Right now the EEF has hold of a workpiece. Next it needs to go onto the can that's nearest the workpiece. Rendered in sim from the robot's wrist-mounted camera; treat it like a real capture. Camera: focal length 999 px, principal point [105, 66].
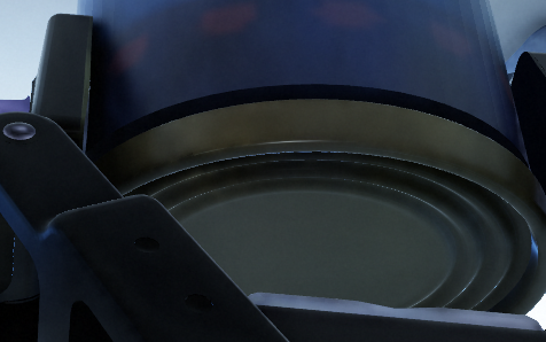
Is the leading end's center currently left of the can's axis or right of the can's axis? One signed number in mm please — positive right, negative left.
0.4

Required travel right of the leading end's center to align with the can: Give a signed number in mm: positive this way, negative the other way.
-0.4

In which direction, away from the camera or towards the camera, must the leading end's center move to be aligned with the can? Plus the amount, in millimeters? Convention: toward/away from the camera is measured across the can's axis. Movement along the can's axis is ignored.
0.3 mm towards

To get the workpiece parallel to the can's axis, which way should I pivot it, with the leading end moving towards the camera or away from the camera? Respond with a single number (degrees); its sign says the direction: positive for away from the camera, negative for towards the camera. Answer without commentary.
-4.3

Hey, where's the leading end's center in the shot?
[294, 244]

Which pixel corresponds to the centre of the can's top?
[289, 217]

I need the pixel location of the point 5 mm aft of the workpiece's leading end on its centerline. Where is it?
[296, 273]

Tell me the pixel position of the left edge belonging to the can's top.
[65, 226]

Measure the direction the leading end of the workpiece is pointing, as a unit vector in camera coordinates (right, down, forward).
[0.06, -0.77, 0.64]

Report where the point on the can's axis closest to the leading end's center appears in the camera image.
[291, 243]

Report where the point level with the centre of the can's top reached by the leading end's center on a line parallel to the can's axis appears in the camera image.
[292, 218]

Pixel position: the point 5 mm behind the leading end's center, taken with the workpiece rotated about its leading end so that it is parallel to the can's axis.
[296, 274]
